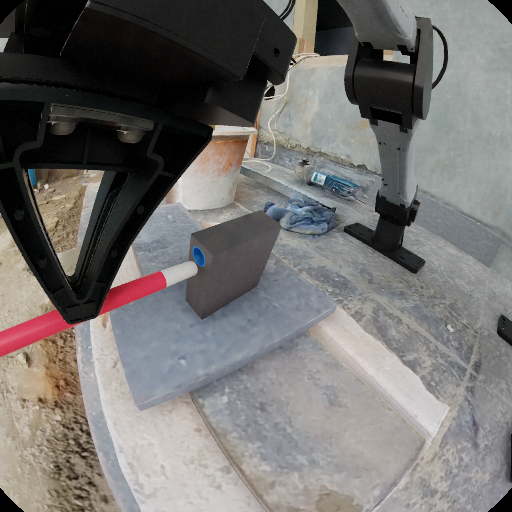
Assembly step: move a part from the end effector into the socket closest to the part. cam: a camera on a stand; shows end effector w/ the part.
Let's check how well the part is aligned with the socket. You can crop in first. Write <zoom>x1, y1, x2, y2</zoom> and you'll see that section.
<zoom>120, 210, 220, 310</zoom>
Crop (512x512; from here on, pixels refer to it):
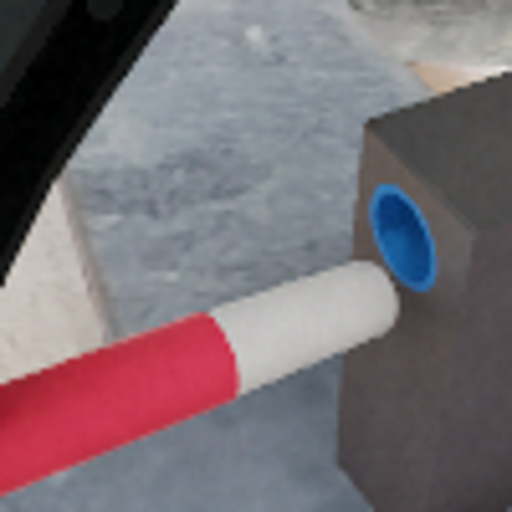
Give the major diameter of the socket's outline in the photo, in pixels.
96 px
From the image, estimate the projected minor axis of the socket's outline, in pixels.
45 px
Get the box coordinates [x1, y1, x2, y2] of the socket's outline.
[375, 192, 431, 282]
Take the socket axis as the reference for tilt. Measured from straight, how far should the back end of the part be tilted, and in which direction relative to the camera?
8°, away from the camera
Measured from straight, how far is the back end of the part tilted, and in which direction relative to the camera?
8°, toward the camera
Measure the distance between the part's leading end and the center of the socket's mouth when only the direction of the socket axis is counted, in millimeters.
3 mm
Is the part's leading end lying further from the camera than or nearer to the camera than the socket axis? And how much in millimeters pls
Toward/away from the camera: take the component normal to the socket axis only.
Further, 4 mm
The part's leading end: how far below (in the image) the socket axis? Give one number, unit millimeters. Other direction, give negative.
4
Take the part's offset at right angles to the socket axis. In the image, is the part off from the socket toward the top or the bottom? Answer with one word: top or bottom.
bottom
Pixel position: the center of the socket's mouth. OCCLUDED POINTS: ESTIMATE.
(402, 238)
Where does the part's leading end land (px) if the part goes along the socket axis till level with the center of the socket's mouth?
(403, 282)
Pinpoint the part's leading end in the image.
(378, 294)
